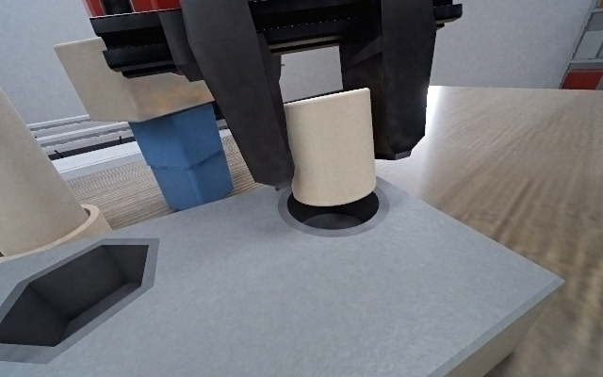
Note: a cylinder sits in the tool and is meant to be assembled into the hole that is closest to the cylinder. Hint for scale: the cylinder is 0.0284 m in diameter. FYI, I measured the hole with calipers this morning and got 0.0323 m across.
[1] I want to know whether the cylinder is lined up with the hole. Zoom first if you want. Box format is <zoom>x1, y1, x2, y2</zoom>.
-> <zoom>220, 60, 420, 260</zoom>
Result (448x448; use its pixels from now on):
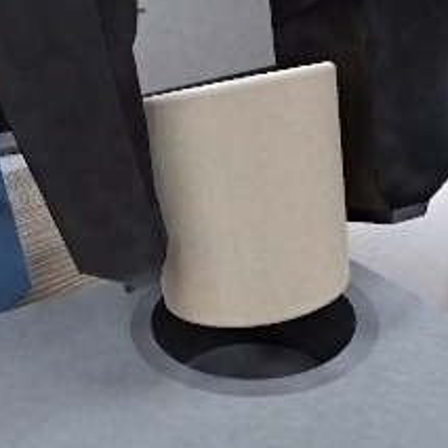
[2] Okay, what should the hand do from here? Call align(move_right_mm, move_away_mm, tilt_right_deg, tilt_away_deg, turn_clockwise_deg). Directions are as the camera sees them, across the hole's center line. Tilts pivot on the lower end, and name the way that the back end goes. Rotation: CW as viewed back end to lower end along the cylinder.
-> align(-0.7, -0.5, 7, -8, 0)
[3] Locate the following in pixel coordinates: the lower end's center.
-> [254, 286]
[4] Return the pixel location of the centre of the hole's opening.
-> [250, 313]
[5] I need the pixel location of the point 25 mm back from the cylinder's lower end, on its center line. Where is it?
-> [230, 120]
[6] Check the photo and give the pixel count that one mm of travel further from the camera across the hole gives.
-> 3.4
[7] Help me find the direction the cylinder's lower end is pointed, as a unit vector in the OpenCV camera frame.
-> [0.18, 0.91, 0.36]
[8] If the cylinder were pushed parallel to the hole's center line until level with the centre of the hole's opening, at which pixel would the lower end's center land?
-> [255, 311]
